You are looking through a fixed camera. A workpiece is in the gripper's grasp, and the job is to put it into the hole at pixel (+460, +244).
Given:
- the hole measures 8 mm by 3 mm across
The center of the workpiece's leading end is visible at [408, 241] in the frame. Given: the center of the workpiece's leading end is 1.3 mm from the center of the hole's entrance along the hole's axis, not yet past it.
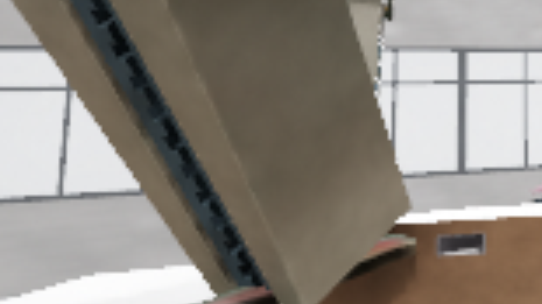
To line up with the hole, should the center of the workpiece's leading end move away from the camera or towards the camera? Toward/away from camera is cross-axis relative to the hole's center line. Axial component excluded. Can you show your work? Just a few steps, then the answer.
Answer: Leading end at [408, 241], hole at [460, 244]
Gap along the axis ≈ 1.3 mm
Pushed straight in, it lands at [413, 240]
Its miss has a component of 47.5 px away from the camera
Scale that way ≈ 5.6 px/mm
Offset = 47.5 / 5.6 = 8.5 mm
So: towards
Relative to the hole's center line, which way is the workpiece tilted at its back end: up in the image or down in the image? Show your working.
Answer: Leading end at [408, 241]
30 mm back along its center line: [250, 299]
If it were straight, that would be at [258, 267]
The difference has a component of 30.6 px down in the image
At about 7.92 px/mm, that's 30.6 / 7.92 = 3.9 mm
Its back end leans asin(3.9 / 30) = 7° that way, so its leading end points up in the image
So: down
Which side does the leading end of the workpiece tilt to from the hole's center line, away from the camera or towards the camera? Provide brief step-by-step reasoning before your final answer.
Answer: If it were straight, the workpiece would be seen about 35° from end-on
It's seen about 39° from end-on
Its back end leans 39 - 35 = 4° away from the camera, so its leading end points towards the camera
So: towards
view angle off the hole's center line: 32 degrees
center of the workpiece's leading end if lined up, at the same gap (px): [456, 245]
